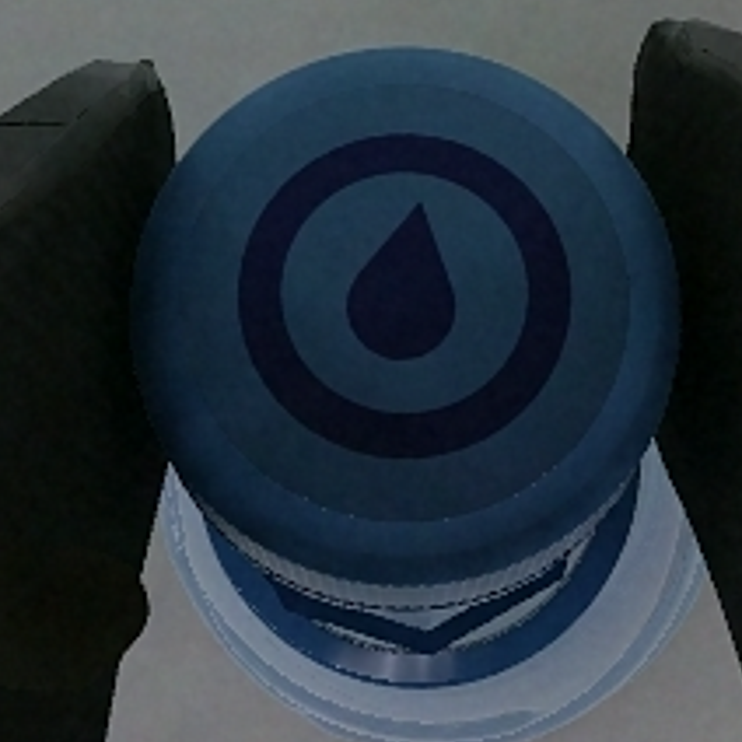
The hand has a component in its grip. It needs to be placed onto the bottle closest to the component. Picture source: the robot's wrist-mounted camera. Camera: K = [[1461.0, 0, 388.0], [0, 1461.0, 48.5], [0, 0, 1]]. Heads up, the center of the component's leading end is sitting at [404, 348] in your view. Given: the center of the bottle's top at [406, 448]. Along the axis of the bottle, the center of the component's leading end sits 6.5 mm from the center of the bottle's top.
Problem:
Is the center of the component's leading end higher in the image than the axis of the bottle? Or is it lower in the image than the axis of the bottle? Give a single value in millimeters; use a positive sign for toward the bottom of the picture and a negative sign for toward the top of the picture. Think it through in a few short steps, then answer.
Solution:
Leading end at [404, 348], bottle at [406, 448]
Gap along the axis ≈ 6.5 mm
Pushed straight on, it lands at [410, 353]
Its miss has a component of 95.0 px toward the top of the picture
Scale that way ≈ 15.47 px/mm
Offset = 95.0 / 15.47 = 6.1 mm
Final answer: -6.1

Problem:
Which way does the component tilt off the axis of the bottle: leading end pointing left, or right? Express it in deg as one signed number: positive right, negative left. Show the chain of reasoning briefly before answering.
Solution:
Leading end at [404, 348]
10 mm back along its center line: [404, 305]
If it were straight, that would be at [393, 337]
The difference has a component of 11.1 px right
At about 17.72 px/mm, that's 11.1 / 17.72 = 0.6 mm
Its rear end leans asin(0.6 / 10) = 3° that way, so its leading end points left
Final answer: -3

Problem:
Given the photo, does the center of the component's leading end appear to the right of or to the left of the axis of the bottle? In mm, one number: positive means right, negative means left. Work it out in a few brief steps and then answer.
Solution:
Leading end at [404, 348], bottle at [406, 448]
Gap along the axis ≈ 6.5 mm
Pushed straight on, it lands at [410, 353]
Its miss has a component of 4.6 px right
Scale that way ≈ 15.02 px/mm
Offset = 4.6 / 15.02 = 0.3 mm
Final answer: 0.3

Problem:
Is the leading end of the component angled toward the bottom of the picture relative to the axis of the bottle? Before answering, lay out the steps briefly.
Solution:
Leading end at [404, 348]
10 mm back along its center line: [404, 305]
If it were straight, that would be at [393, 337]
The difference has a component of 32.5 px toward the top of the picture
At about 18.01 px/mm, that's 32.5 / 18.01 = 1.8 mm
Its rear end leans asin(1.8 / 10) = 10° that way, so its leading end points toward the bottom of the picture
Final answer: yes
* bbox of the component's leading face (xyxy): [154, 117, 653, 614]
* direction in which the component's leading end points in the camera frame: [0.01, 0.43, 0.90]
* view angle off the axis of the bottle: 4 degrees
